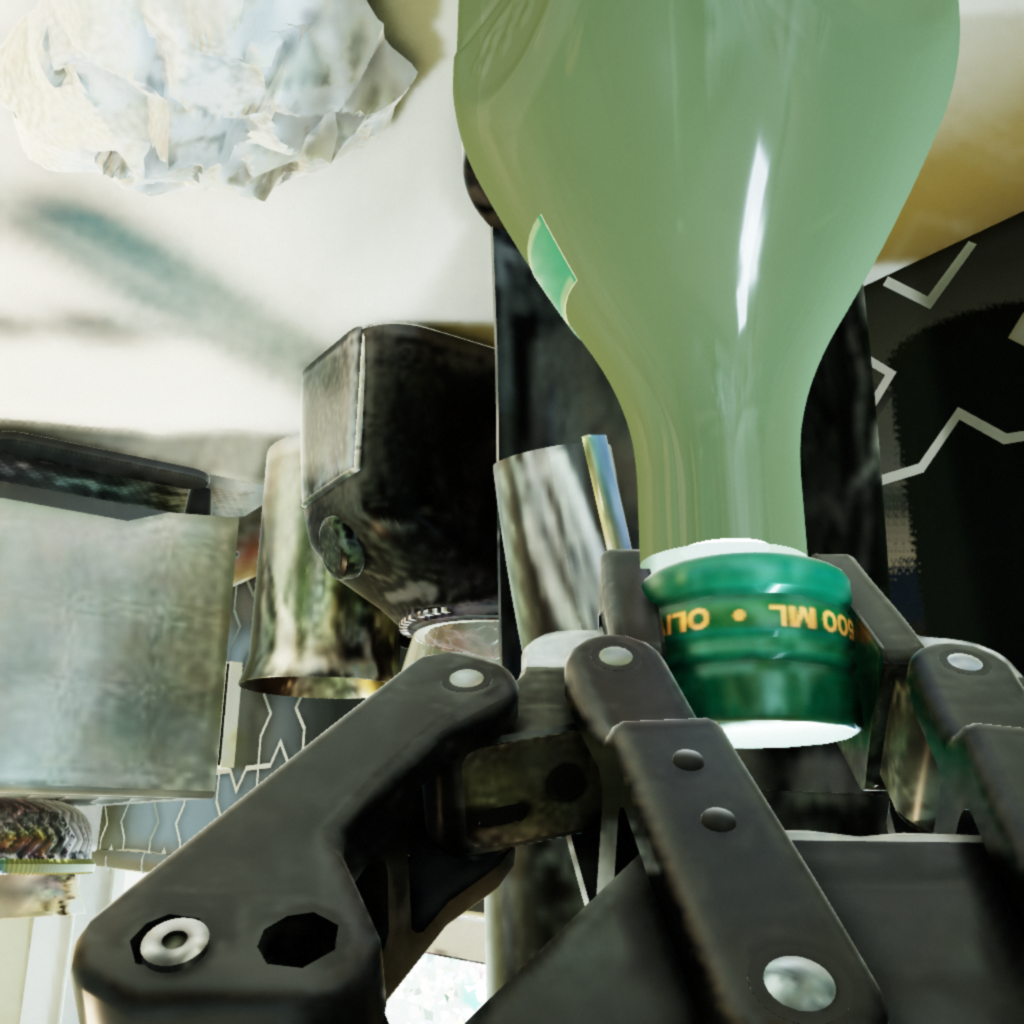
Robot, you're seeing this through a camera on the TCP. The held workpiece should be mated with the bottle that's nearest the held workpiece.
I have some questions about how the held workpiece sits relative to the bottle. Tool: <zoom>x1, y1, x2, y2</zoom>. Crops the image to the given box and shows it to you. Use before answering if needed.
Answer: <zoom>600, 370, 930, 700</zoom>
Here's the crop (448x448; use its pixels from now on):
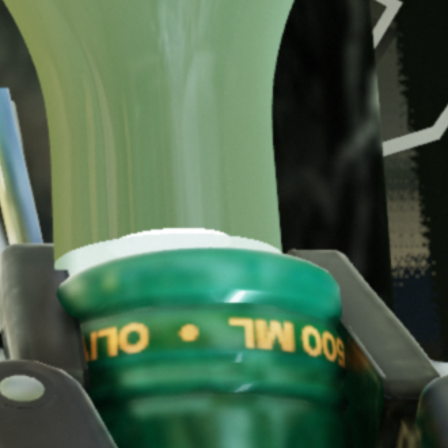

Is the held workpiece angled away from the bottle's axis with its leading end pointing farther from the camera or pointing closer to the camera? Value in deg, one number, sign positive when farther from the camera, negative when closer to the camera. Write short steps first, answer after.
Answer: Leading end at x=192, y=286
10 mm back along its center line: x=198, y=374
If it were straight, that would be at x=198, y=375
The difference has a component of 0.8 px closer to the camera
At about 1.56 px/mm, that's 0.8 / 1.56 = 0.5 mm
Its back end leans asin(0.5 / 10) = 3° that way, so its leading end points farther from the camera
Answer: 3

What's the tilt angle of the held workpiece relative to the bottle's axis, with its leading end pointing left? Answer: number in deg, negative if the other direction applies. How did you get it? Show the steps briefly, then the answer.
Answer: Leading end at x=192, y=286
10 mm back along its center line: x=198, y=374
If it were straight, that would be at x=198, y=375
The difference has a component of 0.3 px left
At about 9.35 px/mm, that's 0.3 / 9.35 = 0.0 mm
Its back end leans asin(0.0 / 10) = 0° that way
Answer: 0

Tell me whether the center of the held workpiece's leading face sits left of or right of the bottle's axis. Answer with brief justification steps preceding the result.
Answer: Leading end at x=192, y=286, bottle at x=166, y=263
Gap along the axis ≈ 2.8 mm
Pushed straight on, it lands at x=191, y=262
Its miss has a component of 24.9 px right
Scale that way ≈ 9.06 px/mm
Offset = 24.9 / 9.06 = 2.7 mm
Answer: Right

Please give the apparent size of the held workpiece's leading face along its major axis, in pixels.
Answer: 285

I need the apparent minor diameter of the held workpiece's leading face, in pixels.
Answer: 79

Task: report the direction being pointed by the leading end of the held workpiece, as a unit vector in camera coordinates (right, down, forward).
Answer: [0.02, -0.94, 0.35]

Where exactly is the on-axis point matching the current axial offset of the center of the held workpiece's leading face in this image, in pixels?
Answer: x=167, y=287
